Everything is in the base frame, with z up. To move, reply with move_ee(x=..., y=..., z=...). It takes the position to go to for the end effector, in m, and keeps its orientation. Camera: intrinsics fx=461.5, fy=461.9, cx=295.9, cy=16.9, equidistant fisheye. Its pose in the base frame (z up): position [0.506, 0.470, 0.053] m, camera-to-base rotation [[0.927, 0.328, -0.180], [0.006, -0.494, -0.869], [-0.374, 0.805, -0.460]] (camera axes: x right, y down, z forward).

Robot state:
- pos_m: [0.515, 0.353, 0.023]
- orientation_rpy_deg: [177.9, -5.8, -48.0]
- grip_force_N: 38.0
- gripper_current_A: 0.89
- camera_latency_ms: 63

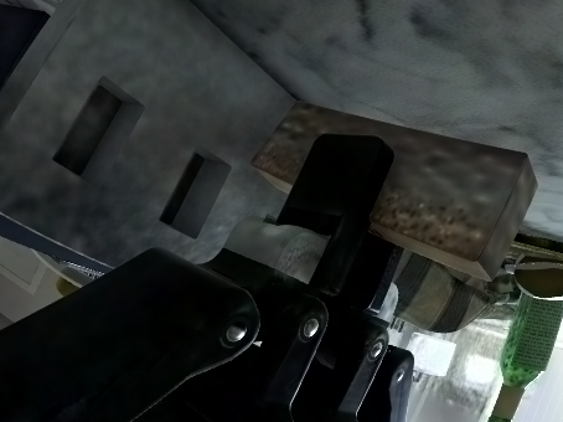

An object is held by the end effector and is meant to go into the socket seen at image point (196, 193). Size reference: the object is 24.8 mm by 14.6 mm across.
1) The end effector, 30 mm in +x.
move_ee(x=0.545, y=0.353, z=0.023)
